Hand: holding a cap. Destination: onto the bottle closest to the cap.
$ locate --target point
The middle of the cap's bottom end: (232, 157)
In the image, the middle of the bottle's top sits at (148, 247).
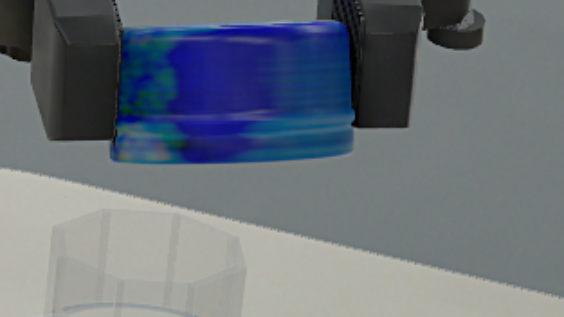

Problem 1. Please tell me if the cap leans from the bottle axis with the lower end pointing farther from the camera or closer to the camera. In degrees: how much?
closer, 19°
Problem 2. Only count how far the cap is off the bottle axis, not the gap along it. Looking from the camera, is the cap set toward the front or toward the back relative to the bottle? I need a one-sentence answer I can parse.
It is set toward the back.
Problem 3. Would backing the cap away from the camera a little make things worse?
Yes
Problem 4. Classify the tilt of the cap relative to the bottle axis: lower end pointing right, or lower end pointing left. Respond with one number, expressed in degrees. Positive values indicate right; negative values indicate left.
8
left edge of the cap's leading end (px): (109, 161)
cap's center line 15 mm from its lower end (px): (228, 40)
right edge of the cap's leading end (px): (354, 153)
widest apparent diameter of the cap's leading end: 244 px
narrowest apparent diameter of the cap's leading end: 12 px
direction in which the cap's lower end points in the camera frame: [0.03, 1.00, 0.07]
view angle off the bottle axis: 67°
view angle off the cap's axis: 87°
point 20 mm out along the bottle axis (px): (164, 102)
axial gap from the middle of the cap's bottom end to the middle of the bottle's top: 1.23 cm
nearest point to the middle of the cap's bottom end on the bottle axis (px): (158, 158)
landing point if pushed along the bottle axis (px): (221, 245)
